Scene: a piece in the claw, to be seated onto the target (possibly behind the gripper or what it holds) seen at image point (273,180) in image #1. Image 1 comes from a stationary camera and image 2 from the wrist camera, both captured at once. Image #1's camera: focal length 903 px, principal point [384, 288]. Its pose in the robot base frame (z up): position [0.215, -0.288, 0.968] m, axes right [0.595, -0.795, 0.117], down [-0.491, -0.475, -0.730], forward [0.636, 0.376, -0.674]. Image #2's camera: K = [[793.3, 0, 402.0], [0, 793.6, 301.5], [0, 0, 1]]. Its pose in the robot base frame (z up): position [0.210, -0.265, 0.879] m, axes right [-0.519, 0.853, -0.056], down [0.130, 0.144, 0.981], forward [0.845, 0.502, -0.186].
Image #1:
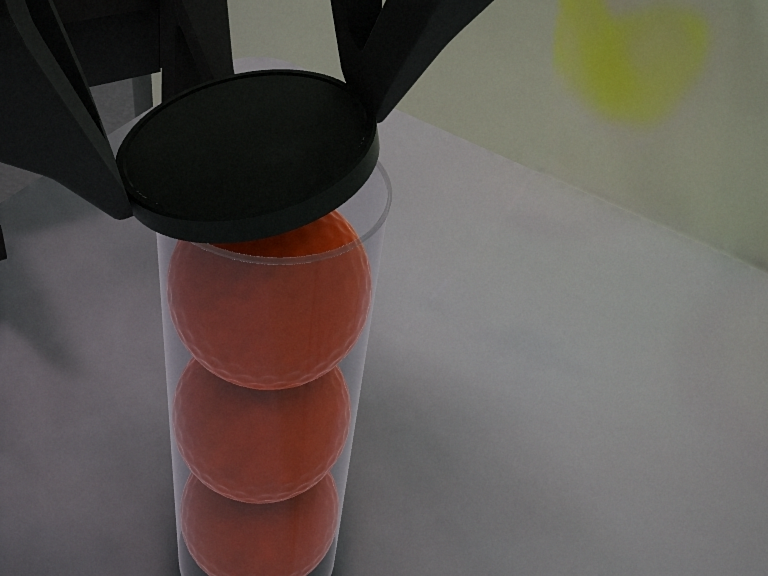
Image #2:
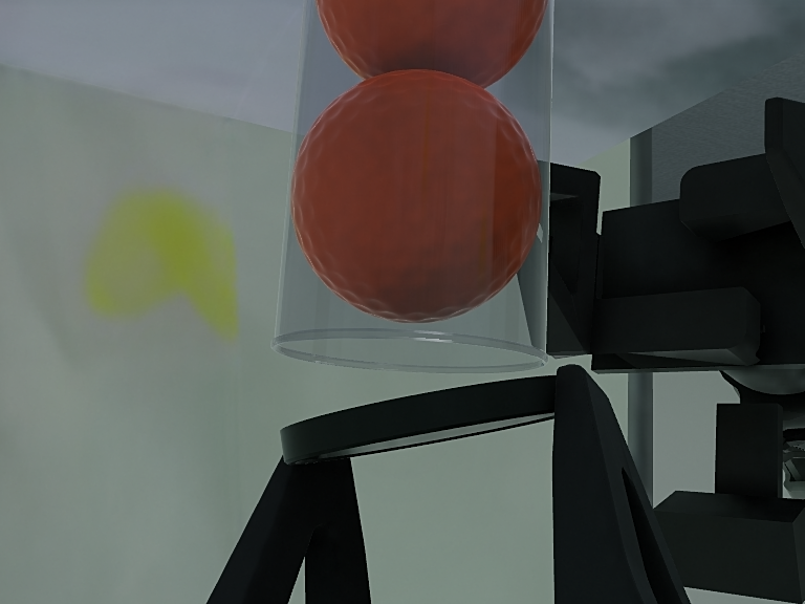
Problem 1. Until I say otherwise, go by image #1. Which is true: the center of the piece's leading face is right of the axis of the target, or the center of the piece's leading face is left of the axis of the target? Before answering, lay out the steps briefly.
Leading end at [251, 159], target at [273, 180]
Gap along the axis ≈ 8.1 mm
Pushed straight on, it lands at [250, 195]
Its miss has a component of 22.8 px left
Scale that way ≈ 5.3 px/mm
Offset = 22.8 / 5.3 = 4.3 mm
Answer: Left
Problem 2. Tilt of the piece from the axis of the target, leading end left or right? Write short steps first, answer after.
Leading end at [251, 159]
10 mm back along its center line: [238, 112]
If it were straight, that would be at [252, 112]
The difference has a component of 13.4 px left
At about 5.79 px/mm, that's 13.4 / 5.79 = 2.3 mm
Its tail end leans asin(2.3 / 10) = 13° that way, so its leading end points right
Answer: Right
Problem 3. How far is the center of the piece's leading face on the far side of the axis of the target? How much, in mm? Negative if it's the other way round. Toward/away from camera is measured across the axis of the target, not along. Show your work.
Image #1: leading end at [251, 159], target at [273, 180]
Image #2: leading end at [428, 406], target at [409, 358]
Let g be the gap along the axis, d the offset away from image #1's camera, and s the offset to the right in image #1
s ≈ -4.3 mm
In image #1 it looks 3.6 mm out along the axis: 0.81 g + 0.59 d + 0.01 s = 3.6
In image #2 it looks 7.4 mm out along the axis: 0.99 g + 0.11 d + 0.02 s = 7.4
Solving: g = 8.1 mm, d = -5.0 mm
Answer: -5.0
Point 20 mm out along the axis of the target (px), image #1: [277, 89]
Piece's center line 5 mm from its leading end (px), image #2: [433, 437]
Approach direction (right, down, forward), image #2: [0.06, -0.98, 0.19]
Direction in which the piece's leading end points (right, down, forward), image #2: [-0.17, -0.96, 0.21]
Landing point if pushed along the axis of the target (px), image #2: [430, 355]
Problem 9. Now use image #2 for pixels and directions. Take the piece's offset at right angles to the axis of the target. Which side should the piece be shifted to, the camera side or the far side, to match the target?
The far side, 5.4 mm.
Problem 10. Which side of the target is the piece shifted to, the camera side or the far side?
The camera side, 5.4 mm.
